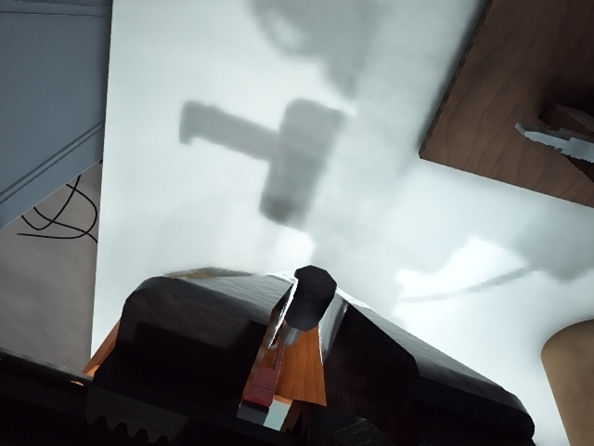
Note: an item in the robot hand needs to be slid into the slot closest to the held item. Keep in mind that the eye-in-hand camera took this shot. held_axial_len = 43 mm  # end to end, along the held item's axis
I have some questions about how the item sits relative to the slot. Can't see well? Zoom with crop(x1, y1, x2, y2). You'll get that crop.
crop(220, 270, 350, 400)
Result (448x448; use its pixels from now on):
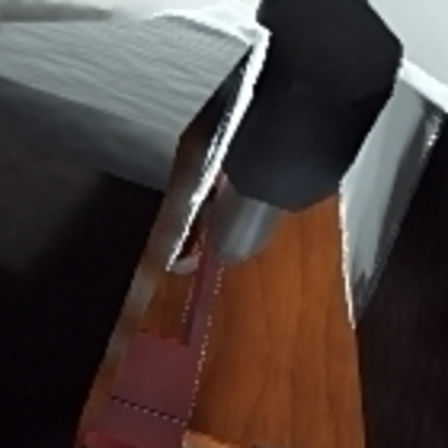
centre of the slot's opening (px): (166, 251)
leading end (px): (227, 247)
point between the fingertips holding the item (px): (310, 51)
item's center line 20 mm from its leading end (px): (272, 157)
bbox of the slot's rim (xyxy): [109, 170, 218, 341]
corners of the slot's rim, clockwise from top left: (151, 170), (218, 193), (184, 341), (109, 315)
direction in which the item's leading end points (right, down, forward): [-0.29, 0.73, 0.62]
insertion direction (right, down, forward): [-0.31, 0.77, 0.55]
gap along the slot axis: 9.1 mm
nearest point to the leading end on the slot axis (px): (185, 209)
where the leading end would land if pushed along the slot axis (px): (207, 288)
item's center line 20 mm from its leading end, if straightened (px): (275, 148)

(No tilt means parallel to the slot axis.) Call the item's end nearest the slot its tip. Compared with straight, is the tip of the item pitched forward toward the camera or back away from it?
The tip is pitched back away from the camera.

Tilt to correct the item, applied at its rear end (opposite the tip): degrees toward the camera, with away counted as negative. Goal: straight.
-4°

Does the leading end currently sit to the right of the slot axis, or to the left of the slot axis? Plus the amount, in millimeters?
7.1 mm right

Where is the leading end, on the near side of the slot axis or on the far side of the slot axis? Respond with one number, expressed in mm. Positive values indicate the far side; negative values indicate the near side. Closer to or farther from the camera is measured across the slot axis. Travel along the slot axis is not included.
-2.5
